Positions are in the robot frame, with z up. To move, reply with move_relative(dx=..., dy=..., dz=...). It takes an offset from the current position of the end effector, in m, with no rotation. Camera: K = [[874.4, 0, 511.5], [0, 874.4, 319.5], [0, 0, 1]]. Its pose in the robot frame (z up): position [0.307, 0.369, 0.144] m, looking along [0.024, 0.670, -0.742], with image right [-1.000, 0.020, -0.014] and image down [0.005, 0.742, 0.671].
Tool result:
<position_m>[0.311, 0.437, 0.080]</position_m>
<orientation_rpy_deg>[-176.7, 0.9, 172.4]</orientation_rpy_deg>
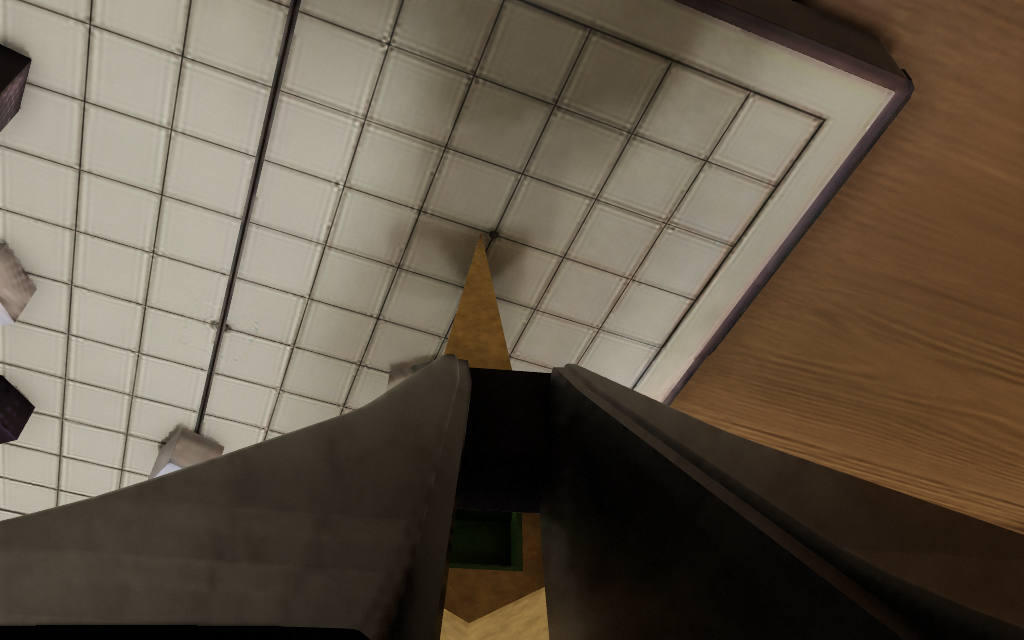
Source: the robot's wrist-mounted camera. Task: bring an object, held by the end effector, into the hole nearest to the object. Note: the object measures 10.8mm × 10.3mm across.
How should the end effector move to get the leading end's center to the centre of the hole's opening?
move_relative(dx=0.004, dy=0.017, dz=-0.005)
